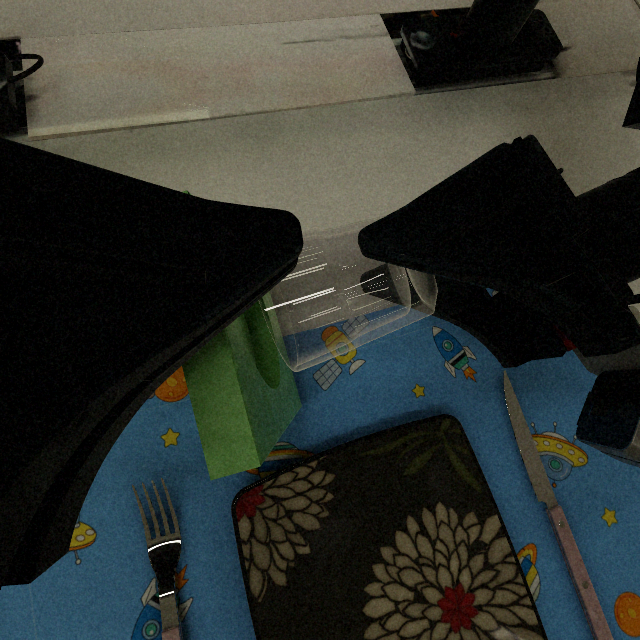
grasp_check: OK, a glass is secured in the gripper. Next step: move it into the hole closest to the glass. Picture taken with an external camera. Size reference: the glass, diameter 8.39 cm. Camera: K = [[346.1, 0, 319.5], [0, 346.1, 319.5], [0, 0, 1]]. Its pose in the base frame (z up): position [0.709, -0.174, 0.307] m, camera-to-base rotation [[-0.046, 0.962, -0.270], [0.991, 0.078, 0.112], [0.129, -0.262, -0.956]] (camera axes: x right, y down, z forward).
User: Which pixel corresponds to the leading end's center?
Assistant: (276, 308)

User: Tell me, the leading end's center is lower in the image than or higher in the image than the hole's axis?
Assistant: Higher

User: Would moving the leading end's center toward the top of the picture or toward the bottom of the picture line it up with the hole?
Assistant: Down

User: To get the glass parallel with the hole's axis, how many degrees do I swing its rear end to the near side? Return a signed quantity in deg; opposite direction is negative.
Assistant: -2

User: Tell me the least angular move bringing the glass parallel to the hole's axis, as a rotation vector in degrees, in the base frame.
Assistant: [-2, 0, -1]

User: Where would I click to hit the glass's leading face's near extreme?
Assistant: (261, 311)

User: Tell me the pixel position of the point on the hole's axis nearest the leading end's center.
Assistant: (278, 316)

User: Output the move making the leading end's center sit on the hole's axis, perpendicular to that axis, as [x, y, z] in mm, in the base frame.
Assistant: [5.2, 1.9, -0.6]

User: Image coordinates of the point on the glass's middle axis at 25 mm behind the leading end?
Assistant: (313, 295)

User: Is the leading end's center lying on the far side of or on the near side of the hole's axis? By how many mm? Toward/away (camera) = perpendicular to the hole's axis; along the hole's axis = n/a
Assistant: Can't tell exactly from this view: somewhere between 5 mm to the near side and 8 mm to the far side. I'd look again from closer, or from another side.

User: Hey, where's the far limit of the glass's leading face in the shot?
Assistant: (285, 305)

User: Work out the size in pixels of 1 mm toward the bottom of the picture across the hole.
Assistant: 1.6

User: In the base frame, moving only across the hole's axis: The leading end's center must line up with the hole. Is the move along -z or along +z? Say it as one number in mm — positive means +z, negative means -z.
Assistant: -1

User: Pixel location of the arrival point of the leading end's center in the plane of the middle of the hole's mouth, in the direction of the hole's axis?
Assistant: (255, 314)

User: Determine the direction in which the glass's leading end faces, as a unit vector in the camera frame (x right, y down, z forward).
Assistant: [-0.95, 0.30, 0.07]

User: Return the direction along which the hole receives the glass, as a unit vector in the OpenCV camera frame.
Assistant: [-0.96, 0.29, 0.04]

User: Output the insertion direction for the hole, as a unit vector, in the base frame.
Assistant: [0.31, -0.92, -0.24]

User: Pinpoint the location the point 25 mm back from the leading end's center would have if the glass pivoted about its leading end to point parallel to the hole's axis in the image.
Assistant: (314, 296)

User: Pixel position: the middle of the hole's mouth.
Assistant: (258, 322)

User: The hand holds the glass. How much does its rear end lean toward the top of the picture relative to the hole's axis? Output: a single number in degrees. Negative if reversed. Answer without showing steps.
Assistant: 1
